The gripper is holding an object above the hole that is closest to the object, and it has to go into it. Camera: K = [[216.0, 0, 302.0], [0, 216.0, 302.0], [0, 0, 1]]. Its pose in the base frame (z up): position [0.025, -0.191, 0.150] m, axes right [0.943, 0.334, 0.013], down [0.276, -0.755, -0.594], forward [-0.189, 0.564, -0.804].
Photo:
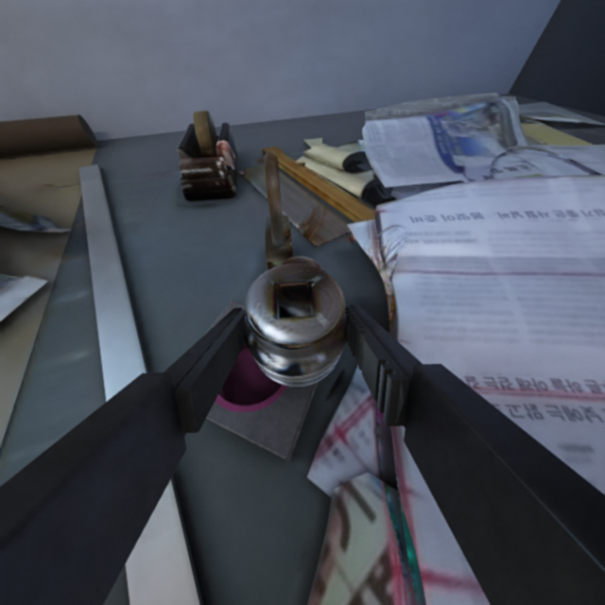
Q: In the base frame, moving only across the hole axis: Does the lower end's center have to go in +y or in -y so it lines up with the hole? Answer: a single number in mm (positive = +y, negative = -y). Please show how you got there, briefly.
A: Move right ≈ -26.6 mm, along [0.80, 0.61, 0.00]
Move away from the camera ≈ 6.4 mm, along [-0.61, 0.80, 0.00]
y: -26.6 × 0.61 + 6.4 × 0.8 = -11.1 mm
So: -11.1

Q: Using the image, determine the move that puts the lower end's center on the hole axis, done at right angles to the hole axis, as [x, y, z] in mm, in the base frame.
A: [-25.0, -10.9, 0.0]

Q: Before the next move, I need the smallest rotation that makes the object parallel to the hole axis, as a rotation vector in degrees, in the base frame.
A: [-4, -1, 0]

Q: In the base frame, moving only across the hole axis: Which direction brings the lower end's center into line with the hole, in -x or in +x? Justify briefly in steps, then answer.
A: Move right ≈ -26.6 mm, along [0.80, 0.61, 0.00]
Move away from the camera ≈ 6.4 mm, along [-0.61, 0.80, 0.00]
x: -26.6 × 0.8 + 6.4 × -0.61 = -25.2 mm
So: -x

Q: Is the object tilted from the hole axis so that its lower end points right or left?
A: Right

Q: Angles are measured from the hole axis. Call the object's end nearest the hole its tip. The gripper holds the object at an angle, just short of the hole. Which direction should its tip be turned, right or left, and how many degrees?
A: Left, 2 degrees

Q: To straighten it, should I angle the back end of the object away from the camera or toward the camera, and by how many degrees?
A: Away from the camera, 4 degrees

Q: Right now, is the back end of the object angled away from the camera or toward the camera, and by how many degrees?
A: Toward the camera, 4 degrees
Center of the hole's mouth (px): [250, 363]
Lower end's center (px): [297, 341]
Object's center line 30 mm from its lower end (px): [295, 310]
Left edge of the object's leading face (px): [254, 354]
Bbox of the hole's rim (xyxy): [210, 330, 288, 405]
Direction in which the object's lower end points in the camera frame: [0.00, 0.53, 0.85]
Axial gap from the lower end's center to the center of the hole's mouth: 25.4 mm
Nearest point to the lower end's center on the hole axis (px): [241, 344]
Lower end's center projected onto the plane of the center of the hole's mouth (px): [297, 360]
